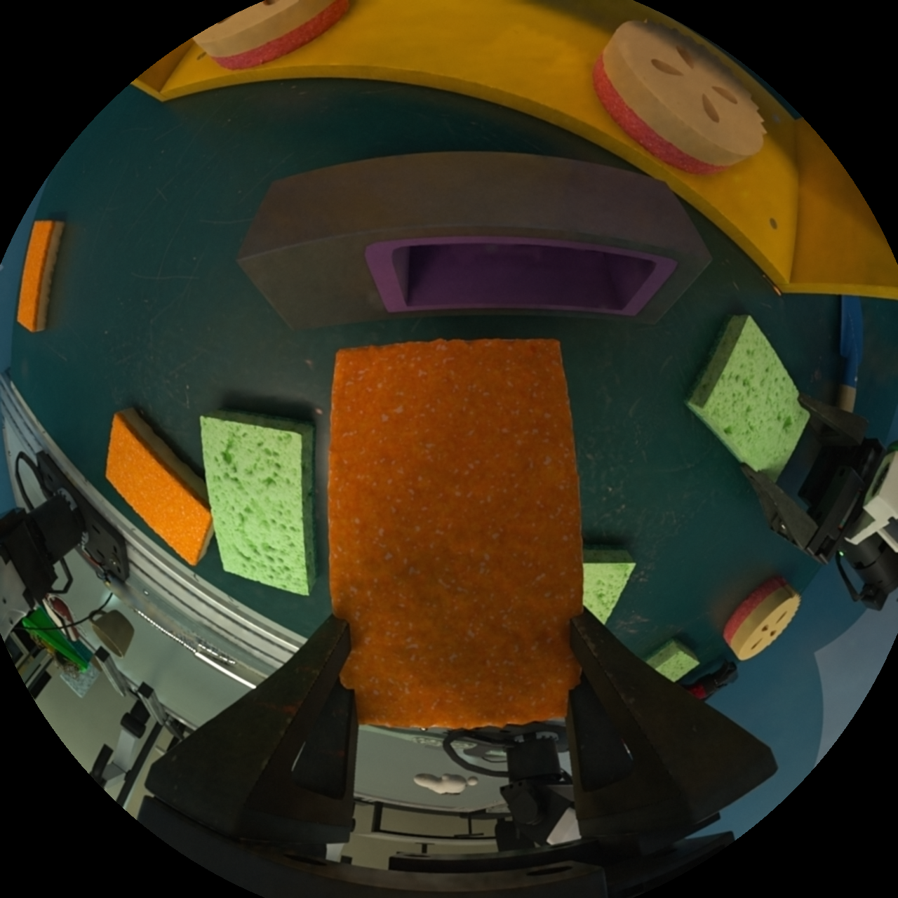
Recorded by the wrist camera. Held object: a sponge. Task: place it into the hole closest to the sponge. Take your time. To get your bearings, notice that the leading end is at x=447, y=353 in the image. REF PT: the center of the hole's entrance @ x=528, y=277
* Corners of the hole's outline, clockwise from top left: x=389, y=247, x=659, y=261, x=624, y=310, x=404, y=306
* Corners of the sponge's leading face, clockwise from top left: x=335, y=345, x=558, y=336, x=543, y=365, x=353, y=373
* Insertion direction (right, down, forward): [-0.03, -0.98, 0.20]
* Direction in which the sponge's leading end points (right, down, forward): [-0.04, -0.98, 0.21]
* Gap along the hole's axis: 14 mm
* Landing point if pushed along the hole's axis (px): x=446, y=318
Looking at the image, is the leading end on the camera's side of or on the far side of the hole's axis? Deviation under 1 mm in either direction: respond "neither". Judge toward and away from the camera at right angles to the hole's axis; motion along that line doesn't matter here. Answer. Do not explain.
Far side
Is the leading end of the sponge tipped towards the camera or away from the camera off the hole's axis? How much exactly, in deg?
0°
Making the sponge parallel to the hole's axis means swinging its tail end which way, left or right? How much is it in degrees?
0°
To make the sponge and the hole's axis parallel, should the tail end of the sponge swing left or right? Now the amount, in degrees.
0°
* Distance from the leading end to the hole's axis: 32 mm
